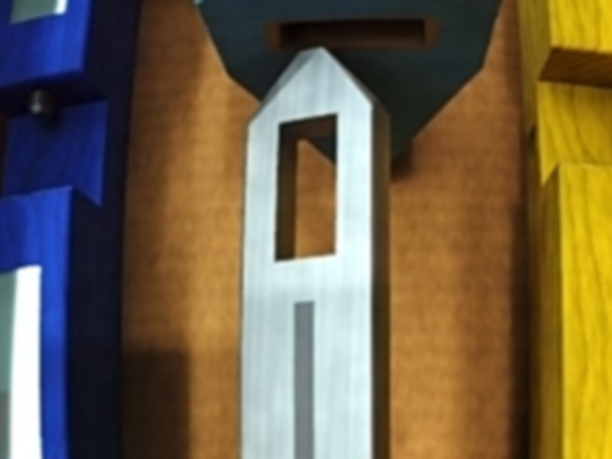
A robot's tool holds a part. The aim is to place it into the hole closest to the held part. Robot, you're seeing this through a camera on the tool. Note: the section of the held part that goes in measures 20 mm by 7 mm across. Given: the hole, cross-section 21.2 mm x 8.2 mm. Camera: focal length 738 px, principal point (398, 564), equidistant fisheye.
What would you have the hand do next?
Turn the part 17 degrees clockwise, as seen from its back end. Move the part 4.6 mm to the right and 5.3 mm nearer to the camera. Then guide it straight in.
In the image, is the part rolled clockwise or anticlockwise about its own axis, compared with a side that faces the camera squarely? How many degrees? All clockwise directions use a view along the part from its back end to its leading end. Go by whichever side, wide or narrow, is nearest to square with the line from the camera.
Anticlockwise, 22 degrees
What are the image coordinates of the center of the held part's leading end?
(319, 56)
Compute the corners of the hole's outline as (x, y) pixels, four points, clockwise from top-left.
(273, 23), (427, 19), (424, 46), (280, 50)
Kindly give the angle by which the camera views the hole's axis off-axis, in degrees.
59 degrees
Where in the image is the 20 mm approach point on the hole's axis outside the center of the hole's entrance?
(351, 154)
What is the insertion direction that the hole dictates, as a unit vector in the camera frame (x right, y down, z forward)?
[-0.01, -0.98, -0.17]
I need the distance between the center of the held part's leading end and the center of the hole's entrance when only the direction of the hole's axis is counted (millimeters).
0.9 mm
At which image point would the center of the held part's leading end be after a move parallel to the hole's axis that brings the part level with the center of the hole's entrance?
(319, 51)
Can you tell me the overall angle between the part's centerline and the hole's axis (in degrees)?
2 degrees
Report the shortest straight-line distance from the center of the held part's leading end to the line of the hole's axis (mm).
7.0 mm
